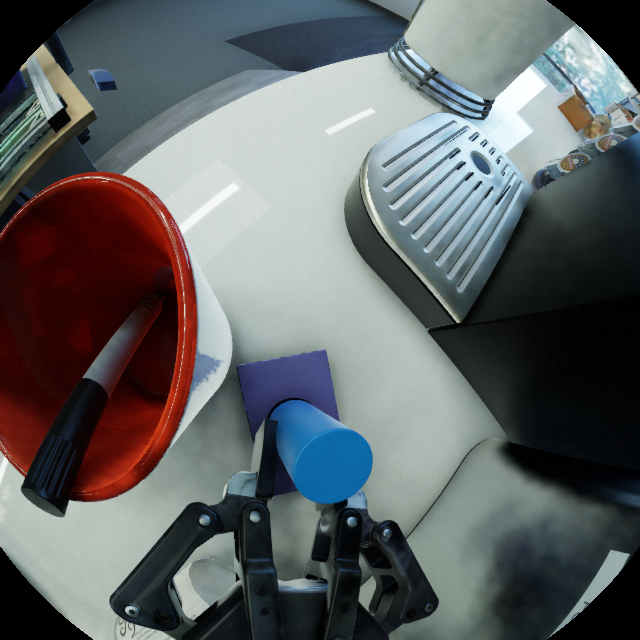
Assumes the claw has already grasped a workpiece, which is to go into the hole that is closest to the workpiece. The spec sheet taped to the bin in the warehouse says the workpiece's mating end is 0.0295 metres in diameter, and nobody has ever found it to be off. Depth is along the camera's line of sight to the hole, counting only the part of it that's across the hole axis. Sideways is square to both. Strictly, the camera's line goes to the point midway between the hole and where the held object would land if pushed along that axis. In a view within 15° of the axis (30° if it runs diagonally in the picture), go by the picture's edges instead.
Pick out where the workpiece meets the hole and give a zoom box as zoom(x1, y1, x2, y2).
zoom(260, 380, 390, 510)
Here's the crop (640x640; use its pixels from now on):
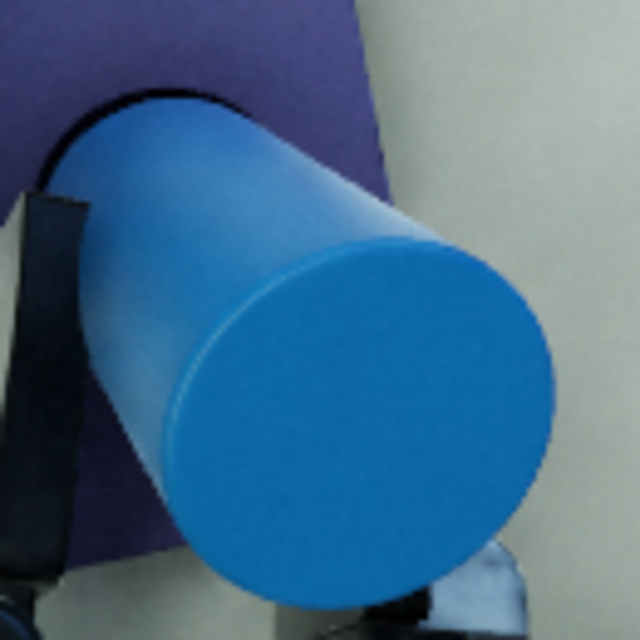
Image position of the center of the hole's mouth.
(166, 218)
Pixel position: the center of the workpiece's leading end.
(171, 226)
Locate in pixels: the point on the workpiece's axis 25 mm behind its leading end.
(233, 295)
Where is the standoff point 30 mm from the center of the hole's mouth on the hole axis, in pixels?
(207, 299)
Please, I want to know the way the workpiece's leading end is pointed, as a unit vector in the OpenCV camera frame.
[-0.31, 0.11, 0.94]
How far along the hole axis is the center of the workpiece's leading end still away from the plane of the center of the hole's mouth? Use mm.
4.7 mm
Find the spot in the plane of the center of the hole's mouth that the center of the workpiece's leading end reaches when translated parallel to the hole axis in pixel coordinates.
(165, 215)
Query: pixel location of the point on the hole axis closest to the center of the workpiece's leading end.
(171, 228)
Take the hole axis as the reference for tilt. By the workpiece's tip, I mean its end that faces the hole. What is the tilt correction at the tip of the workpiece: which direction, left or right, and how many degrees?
Right, 5°
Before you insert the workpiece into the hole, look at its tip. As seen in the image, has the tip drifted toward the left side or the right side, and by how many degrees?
The left side, 5 degrees
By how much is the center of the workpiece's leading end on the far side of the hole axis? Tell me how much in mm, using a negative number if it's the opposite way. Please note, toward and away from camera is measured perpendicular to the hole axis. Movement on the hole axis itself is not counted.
-0.3
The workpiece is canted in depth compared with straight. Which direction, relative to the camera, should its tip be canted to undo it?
Away from the camera
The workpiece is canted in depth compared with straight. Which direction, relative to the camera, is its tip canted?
Toward the camera
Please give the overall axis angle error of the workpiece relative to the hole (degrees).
6
